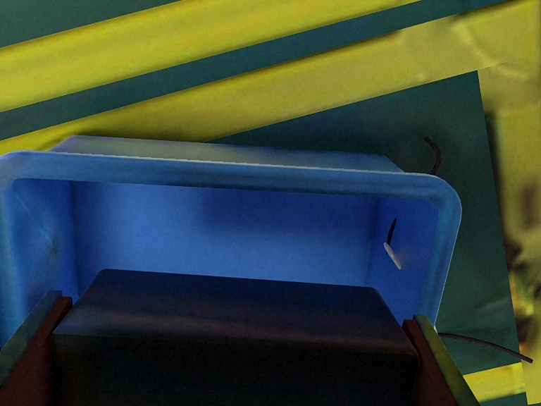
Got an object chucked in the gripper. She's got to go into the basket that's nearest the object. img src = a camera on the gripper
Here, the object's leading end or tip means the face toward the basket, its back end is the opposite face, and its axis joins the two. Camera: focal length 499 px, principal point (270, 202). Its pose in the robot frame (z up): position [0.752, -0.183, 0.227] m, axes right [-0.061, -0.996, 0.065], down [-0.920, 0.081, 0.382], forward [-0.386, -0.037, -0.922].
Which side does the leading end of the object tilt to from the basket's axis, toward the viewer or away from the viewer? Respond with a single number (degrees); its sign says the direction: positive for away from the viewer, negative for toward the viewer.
9
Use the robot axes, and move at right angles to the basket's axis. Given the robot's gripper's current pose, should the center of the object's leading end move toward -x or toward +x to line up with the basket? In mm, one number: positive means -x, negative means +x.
3
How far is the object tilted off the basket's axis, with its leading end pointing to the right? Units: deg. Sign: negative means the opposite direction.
1
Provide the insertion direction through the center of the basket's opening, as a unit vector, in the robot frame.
[0.00, 0.00, -1.00]
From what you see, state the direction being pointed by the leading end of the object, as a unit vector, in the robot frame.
[-0.15, 0.00, -0.99]
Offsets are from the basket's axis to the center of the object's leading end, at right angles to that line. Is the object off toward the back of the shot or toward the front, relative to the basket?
Toward the front
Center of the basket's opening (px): (224, 308)
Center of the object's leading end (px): (238, 309)
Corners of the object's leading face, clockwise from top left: (100, 266), (376, 285), (366, 350), (99, 333)
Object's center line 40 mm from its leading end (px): (236, 382)
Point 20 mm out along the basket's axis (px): (223, 346)
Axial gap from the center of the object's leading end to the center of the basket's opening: 6 mm
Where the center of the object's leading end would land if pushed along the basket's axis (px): (238, 299)
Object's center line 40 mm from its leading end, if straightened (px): (239, 402)
